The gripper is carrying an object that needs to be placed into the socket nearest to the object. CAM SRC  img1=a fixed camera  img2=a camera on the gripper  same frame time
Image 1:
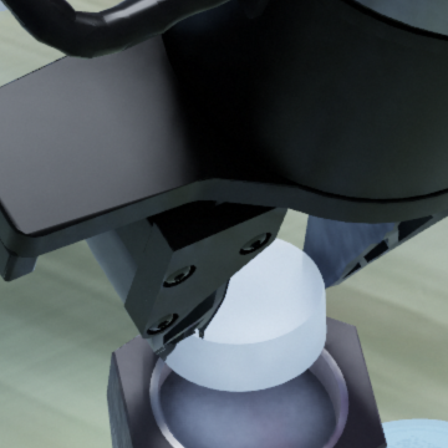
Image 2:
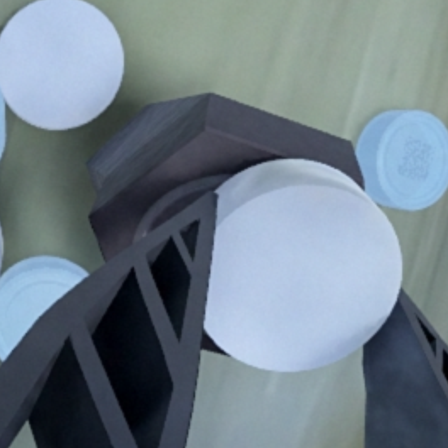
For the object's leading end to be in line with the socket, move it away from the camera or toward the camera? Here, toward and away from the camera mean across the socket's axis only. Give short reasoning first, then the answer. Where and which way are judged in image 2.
Image 2: leading end at x=286, y=252, socket at x=236, y=265
Image 1: leading end at x=241, y=334, socket at x=249, y=396
Let g be the gap along the axis, d the offset away from image 2's camera, and s the offset to the right in image 2
s ≈ 8.5 mm
In image 2 it looks -2.5 mm out along the axis: 0.63 g + 0.78 d - 0.05 s = -2.5
In image 1 it looks 11.3 mm out along the axis: 0.57 g - 0.26 d + 0.78 s = 11.3
Solving: g = 5.1 mm, d = -6.8 mm
Final answer: away
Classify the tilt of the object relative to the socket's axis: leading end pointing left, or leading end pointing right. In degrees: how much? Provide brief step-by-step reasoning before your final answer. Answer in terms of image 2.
Leading end at x=286, y=252
10 mm back along its center line: x=298, y=280
If it were straight, that would be at x=289, y=292
The difference has a component of 9.0 px right
At about 6.67 px/mm, that's 9.0 / 6.67 = 1.3 mm
Its back end leans asin(1.3 / 10) = 7° that way, so its leading end points left
Final answer: left, 7°
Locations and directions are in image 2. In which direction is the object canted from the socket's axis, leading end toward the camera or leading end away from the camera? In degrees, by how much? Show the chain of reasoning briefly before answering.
Leading end at x=286, y=252
10 mm back along its center line: x=298, y=280
If it were straight, that would be at x=289, y=292
The difference has a component of 10.5 px toward the camera
At about 4.98 px/mm, that's 10.5 / 4.98 = 2.1 mm
Its back end leans asin(2.1 / 10) = 12° that way, so its leading end points away from the camera
Final answer: away, 12°
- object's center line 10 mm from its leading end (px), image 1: x=239, y=295
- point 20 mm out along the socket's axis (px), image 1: x=260, y=336
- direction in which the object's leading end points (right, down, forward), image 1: [0.00, 0.72, 0.69]
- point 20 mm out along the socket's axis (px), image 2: x=234, y=347
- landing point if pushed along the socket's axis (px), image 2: x=284, y=234
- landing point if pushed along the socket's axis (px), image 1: x=238, y=350
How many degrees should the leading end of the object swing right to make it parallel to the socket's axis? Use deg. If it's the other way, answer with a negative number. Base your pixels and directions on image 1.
-9
